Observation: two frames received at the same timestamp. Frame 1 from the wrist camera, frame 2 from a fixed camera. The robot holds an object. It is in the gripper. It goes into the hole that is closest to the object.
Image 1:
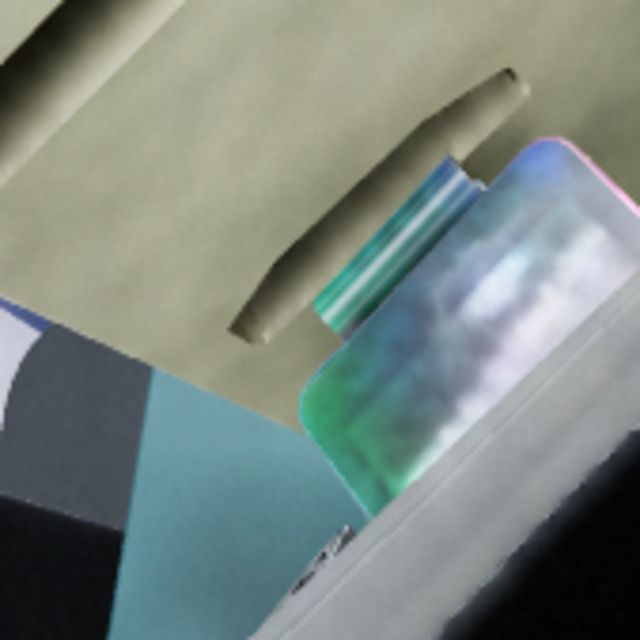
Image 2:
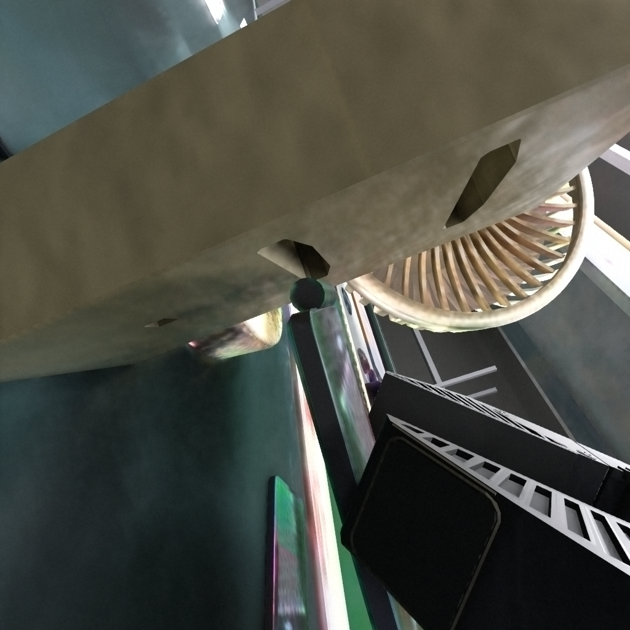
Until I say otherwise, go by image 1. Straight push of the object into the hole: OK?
Not yet. Tilt the object's tail end 6.5° to the left and 3.0° nearer to the camera, pivoting on its leading end. Then slide it straight in.
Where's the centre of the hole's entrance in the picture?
(371, 208)
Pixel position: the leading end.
(387, 231)
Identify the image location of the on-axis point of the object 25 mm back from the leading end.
(495, 355)
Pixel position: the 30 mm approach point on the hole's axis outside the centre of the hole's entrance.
(473, 365)
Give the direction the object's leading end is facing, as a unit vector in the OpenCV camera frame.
[-0.59, -0.66, 0.47]
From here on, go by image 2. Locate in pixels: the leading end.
(312, 280)
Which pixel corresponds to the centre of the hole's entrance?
(305, 264)
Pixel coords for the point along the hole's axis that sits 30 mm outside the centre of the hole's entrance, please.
(341, 365)
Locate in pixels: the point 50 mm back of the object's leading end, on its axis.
(361, 451)
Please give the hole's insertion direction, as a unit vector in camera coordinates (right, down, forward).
[-0.33, -0.94, 0.11]
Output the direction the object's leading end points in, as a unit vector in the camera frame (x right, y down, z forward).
[-0.28, -0.96, 0.00]
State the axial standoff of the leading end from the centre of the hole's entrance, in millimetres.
5.0 mm
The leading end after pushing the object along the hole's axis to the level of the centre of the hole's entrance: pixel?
(306, 264)
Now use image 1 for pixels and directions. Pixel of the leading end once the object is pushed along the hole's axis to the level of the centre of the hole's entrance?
(371, 206)
